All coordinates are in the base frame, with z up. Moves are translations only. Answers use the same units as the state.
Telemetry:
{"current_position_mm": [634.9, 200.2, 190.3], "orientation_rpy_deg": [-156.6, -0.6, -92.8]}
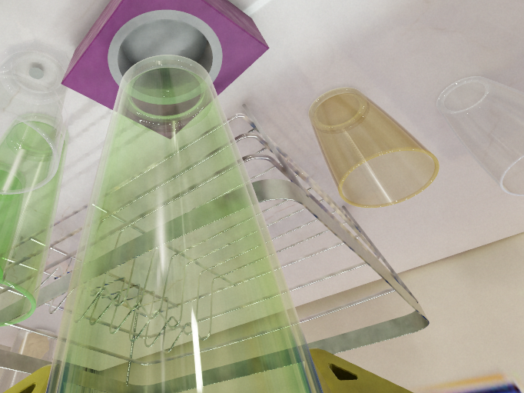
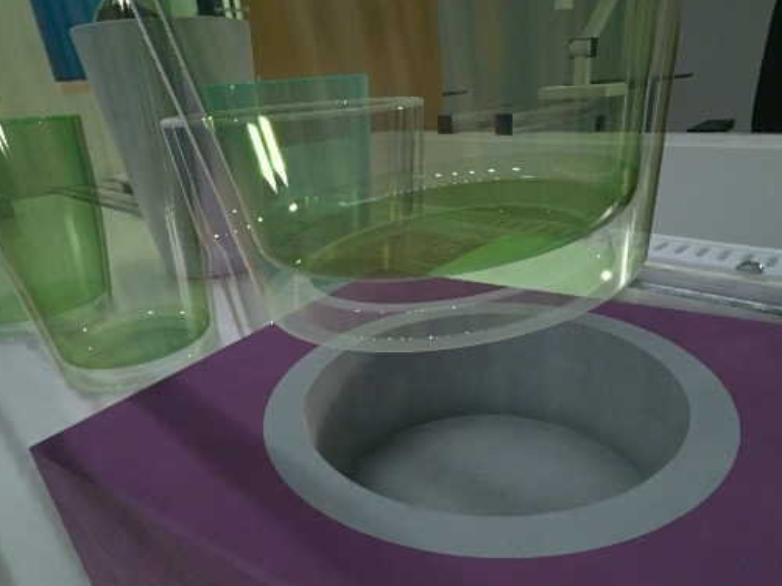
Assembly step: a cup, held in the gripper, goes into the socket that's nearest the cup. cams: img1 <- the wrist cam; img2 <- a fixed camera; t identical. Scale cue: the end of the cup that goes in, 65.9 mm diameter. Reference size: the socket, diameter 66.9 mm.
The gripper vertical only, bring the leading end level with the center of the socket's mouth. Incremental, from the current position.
[0.0, 0.0, -23.1]
